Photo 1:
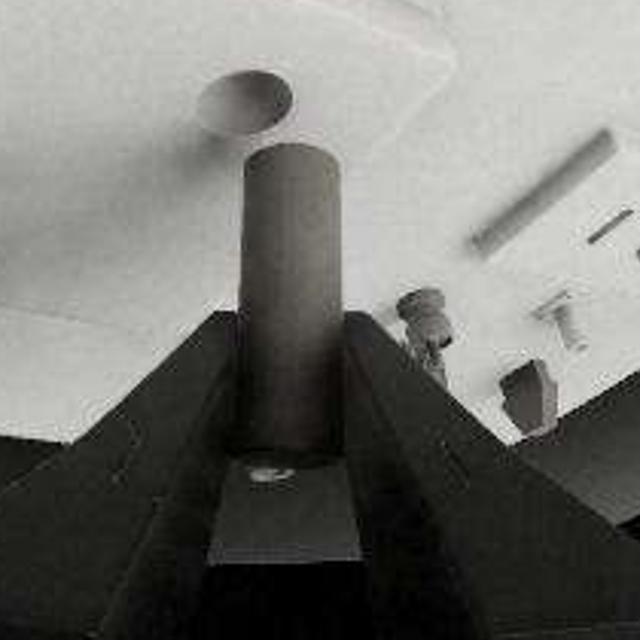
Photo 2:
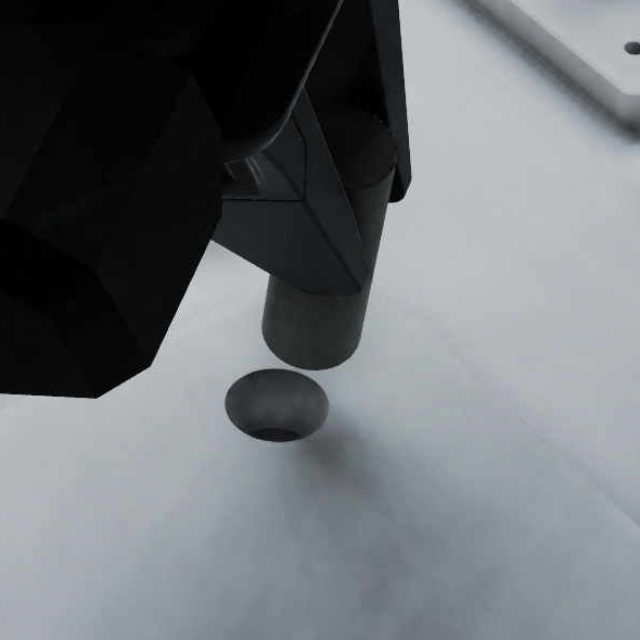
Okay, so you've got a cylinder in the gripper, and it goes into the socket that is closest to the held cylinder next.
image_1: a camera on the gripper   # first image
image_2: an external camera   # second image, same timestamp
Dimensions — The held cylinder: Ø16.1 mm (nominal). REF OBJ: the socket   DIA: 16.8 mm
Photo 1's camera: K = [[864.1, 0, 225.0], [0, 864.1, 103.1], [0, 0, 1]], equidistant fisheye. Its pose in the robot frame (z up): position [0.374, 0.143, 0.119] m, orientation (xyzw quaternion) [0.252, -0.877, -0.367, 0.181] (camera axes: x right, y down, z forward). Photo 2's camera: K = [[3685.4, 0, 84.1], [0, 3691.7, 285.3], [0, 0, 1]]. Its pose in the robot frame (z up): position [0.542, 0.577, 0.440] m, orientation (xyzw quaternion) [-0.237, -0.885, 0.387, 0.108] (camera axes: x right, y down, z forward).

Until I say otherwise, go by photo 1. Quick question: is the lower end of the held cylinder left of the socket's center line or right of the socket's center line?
Right

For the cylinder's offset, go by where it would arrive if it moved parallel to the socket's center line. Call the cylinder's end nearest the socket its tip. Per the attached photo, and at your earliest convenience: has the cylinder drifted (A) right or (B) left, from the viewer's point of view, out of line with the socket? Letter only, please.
A

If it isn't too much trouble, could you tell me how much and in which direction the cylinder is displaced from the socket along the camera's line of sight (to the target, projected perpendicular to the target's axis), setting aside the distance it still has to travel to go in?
3.8 mm away from the camera

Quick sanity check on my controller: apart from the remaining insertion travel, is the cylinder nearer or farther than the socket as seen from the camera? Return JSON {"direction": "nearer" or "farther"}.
{"direction": "farther"}

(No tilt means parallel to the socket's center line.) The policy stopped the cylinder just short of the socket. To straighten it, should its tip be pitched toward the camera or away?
Its tip should be pitched away from the camera.

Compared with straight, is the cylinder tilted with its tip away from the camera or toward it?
It's tilted with its tip toward the camera.
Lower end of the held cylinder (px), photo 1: (292, 166)
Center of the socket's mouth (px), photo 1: (244, 105)
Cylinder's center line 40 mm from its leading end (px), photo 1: (289, 400)
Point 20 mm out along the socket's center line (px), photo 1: (262, 198)
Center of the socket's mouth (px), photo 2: (277, 404)
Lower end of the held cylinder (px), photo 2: (310, 330)
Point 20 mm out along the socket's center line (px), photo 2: (282, 314)
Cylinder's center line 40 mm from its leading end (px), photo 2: (338, 182)
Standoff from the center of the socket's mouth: 12.2 mm
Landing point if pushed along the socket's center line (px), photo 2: (307, 385)
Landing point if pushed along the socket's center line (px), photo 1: (279, 112)

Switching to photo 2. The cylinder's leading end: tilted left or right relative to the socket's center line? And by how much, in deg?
Left, 4°

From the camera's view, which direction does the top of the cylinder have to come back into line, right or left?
Left

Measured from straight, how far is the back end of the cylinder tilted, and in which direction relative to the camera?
12°, toward the camera
